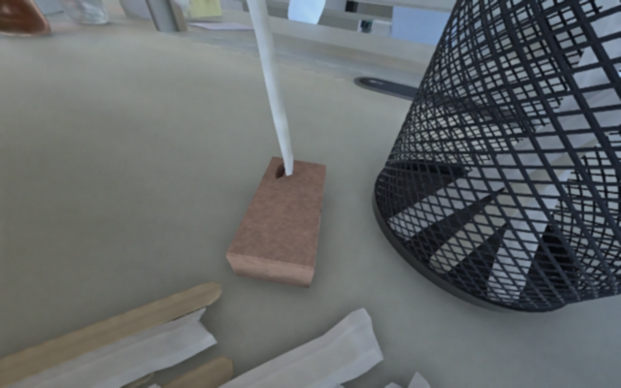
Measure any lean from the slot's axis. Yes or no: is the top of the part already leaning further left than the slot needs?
yes
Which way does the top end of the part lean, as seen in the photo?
Left
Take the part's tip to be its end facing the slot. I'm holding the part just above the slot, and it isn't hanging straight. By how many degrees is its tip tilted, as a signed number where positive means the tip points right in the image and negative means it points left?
10.3°
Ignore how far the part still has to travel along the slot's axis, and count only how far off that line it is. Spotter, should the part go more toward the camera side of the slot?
No
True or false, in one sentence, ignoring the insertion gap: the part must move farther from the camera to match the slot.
True, it must move farther from the camera.
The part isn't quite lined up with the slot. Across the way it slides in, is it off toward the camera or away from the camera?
toward
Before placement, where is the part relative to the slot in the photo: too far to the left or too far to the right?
It's too far to the right.
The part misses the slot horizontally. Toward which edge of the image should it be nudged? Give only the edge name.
left
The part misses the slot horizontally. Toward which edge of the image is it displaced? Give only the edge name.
right
